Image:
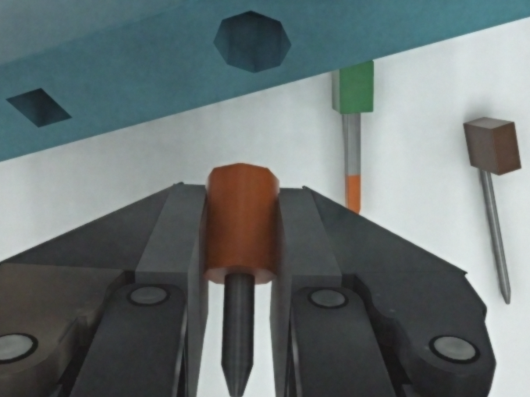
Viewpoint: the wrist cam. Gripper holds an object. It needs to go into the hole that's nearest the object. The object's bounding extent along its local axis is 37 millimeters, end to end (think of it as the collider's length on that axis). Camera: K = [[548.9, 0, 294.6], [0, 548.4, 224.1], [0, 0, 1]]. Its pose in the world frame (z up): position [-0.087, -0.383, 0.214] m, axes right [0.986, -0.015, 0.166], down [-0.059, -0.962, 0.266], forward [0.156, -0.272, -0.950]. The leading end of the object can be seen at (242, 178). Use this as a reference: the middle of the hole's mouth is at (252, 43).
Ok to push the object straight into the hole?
Not yet. Tilt the object's back end 3 degrees to the left and 10 degrees toward the viewer, pivoting on its leading end. Move the object 5 mm toward the viewer. Then slide it straight in.
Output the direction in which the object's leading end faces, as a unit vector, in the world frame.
[0.10, 0.80, -0.59]
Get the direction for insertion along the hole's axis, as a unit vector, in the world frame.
[0.14, 0.68, -0.72]
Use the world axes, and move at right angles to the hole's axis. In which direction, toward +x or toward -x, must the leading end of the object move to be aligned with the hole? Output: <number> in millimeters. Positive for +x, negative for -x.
0
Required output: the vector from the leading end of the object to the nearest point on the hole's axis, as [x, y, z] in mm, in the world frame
[0.0, 3.9, 3.7]
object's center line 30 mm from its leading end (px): (237, 351)
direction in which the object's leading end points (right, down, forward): [-0.01, -0.93, 0.36]
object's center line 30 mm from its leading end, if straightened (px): (229, 343)
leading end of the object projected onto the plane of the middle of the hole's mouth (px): (251, 64)
